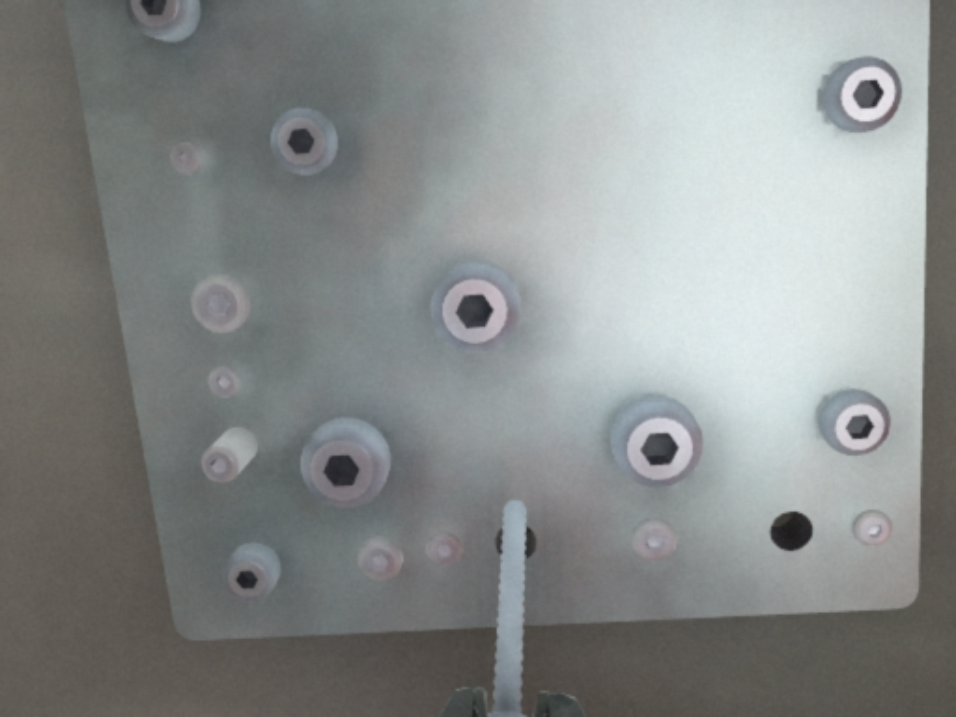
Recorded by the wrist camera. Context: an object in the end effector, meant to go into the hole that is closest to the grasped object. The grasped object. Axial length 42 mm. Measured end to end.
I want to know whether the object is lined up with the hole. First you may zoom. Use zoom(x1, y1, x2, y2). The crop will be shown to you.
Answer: zoom(350, 347, 720, 717)
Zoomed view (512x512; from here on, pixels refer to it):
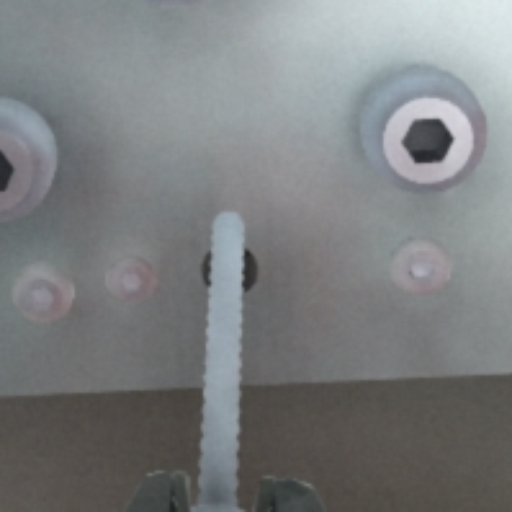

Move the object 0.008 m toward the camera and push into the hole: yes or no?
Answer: No. That move goes the wrong way. Swing the object's back end 18 degrees toward the camera, pivoting on its leading end. Shift the object 0.008 m away from the camera. Then push it straight in.
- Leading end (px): (228, 221)
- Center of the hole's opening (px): (229, 270)
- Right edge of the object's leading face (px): (244, 221)
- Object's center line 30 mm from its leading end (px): (219, 458)
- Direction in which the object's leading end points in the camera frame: [0.06, -0.51, 0.86]
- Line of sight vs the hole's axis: 24 degrees
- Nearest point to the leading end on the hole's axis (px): (229, 290)
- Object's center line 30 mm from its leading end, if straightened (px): (225, 364)
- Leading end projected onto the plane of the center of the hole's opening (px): (229, 203)
